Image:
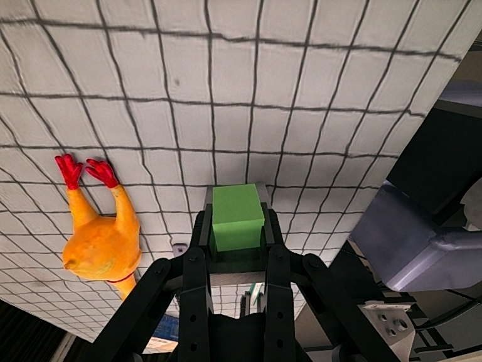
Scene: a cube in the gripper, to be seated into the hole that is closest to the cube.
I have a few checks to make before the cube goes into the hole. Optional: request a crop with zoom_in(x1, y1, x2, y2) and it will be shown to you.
zoom_in(170, 170, 280, 280)
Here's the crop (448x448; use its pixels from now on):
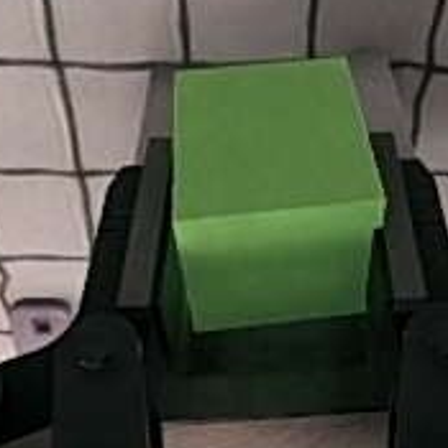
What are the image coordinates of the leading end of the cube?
(274, 241)
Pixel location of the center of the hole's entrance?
(272, 278)
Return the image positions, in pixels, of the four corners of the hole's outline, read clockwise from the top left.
(189, 210), (349, 200), (377, 363), (175, 377)
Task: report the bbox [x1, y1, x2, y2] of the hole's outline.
[175, 200, 377, 377]
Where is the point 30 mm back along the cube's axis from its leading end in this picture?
(270, 149)
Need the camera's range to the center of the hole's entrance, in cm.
15.3 cm
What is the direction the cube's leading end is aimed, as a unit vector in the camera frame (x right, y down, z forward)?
[0.01, 0.77, 0.64]
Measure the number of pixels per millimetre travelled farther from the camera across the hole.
4.0
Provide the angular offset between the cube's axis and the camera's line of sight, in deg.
34°
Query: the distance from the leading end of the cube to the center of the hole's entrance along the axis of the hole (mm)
7 mm
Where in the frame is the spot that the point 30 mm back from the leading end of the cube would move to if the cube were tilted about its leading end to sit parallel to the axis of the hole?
(268, 140)
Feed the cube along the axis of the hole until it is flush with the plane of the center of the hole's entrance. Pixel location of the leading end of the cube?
(275, 261)
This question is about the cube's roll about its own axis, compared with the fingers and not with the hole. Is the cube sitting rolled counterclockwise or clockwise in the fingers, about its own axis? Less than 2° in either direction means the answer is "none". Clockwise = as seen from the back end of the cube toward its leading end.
counterclockwise
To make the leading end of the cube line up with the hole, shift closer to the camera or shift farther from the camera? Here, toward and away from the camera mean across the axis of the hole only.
closer
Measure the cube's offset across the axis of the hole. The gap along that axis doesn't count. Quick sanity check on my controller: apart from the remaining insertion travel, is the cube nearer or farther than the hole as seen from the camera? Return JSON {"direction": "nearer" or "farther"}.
{"direction": "farther"}
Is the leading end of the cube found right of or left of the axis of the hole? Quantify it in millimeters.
right, 1 mm
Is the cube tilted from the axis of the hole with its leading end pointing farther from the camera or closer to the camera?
farther
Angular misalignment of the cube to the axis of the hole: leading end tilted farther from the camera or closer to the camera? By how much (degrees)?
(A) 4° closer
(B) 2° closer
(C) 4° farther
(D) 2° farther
C
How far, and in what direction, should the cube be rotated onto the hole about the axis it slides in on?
3 degrees clockwise
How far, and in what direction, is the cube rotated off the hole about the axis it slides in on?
3 degrees counterclockwise
